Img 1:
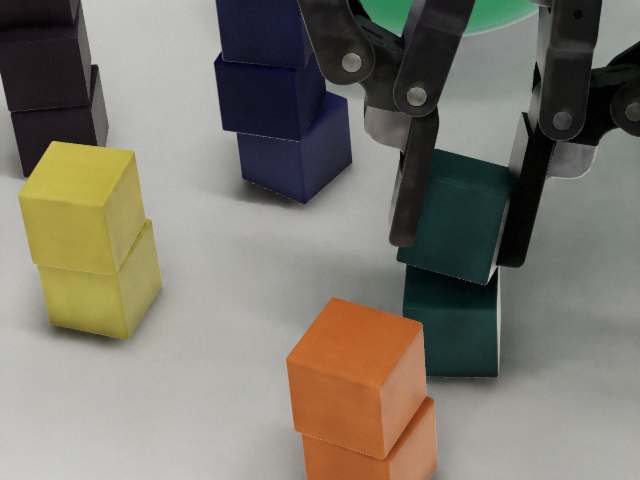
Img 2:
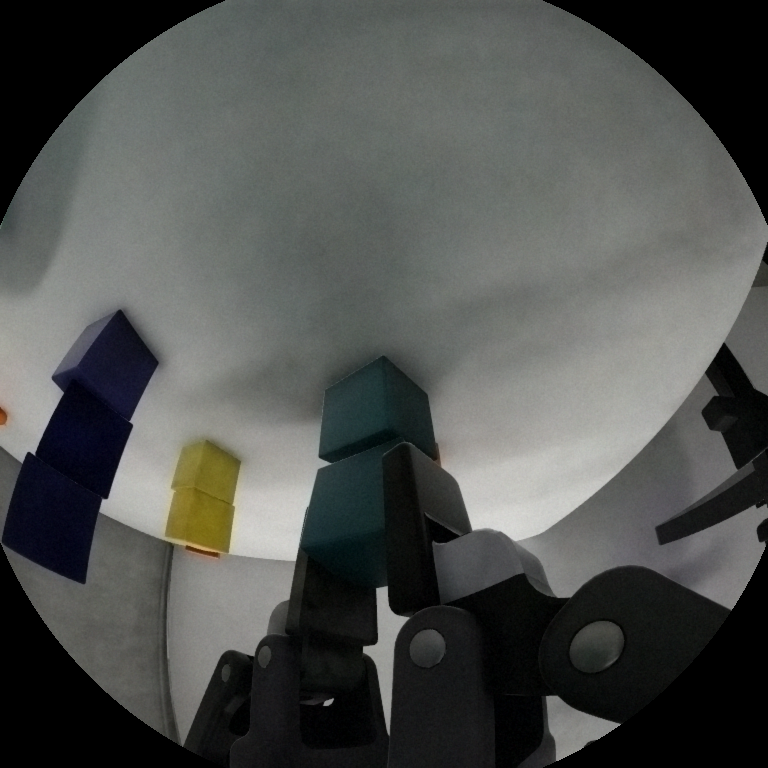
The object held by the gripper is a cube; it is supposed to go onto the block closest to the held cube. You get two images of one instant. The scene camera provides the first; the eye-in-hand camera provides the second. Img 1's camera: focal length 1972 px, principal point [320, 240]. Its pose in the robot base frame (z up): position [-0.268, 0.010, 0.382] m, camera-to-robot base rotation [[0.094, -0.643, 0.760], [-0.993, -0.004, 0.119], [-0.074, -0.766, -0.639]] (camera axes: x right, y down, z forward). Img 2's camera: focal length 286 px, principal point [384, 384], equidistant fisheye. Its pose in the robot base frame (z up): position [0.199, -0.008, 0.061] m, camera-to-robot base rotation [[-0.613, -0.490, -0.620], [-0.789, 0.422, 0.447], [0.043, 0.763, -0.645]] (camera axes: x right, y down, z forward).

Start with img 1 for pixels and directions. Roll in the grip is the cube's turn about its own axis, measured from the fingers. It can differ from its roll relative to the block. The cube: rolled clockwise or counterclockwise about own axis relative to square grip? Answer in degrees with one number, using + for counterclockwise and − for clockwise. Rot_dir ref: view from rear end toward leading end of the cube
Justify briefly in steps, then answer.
Across its leading end, its midline runs from [405, 246] to [495, 271]
Square in the fingers, that would run from [404, 251] to [496, 266]
So it's rolled about 15° clockwise
=> -15
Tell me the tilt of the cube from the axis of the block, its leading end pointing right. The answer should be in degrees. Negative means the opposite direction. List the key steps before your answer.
Leading end at [450, 258]
20 mm back along its center line: [465, 190]
If it were straight, that would be at [448, 201]
The difference has a component of 17.9 px right
At about 3.76 px/mm, that's 17.9 / 3.76 = 4.8 mm
Its rear end leans asin(4.8 / 20) = 14° that way, so its leading end points left
=> -14
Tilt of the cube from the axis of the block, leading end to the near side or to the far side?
Near side
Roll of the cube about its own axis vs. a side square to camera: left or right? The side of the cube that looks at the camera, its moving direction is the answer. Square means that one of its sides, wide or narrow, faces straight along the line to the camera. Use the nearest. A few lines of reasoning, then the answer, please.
Across its leading end, its midline runs from [405, 246] to [495, 271]
Square to the camera, that would run from [404, 248] to [496, 269]
So it's rolled about 8° left
=> Left
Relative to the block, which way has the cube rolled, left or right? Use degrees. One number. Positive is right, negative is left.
-11
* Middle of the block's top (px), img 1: [451, 278]
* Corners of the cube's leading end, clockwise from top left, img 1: [416, 232], [504, 256], [486, 286], [394, 261]
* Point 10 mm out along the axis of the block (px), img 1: [450, 251]
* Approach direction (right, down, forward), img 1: [0.07, 0.77, 0.64]
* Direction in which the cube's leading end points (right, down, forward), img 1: [-0.18, 0.91, 0.36]
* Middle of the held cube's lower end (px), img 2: [380, 483]
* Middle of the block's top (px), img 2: [379, 460]
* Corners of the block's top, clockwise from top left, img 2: [316, 458], [388, 427], [439, 460], [373, 482]
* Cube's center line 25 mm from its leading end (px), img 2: [379, 563]
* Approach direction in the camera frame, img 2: [-0.04, -0.76, 0.64]
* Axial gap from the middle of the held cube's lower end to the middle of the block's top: 7.1 mm
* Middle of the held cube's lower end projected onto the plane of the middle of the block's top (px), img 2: [379, 460]
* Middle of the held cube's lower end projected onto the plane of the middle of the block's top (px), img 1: [451, 278]
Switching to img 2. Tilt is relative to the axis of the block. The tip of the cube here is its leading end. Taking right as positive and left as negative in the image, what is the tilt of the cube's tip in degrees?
2°
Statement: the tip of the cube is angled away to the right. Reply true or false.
true
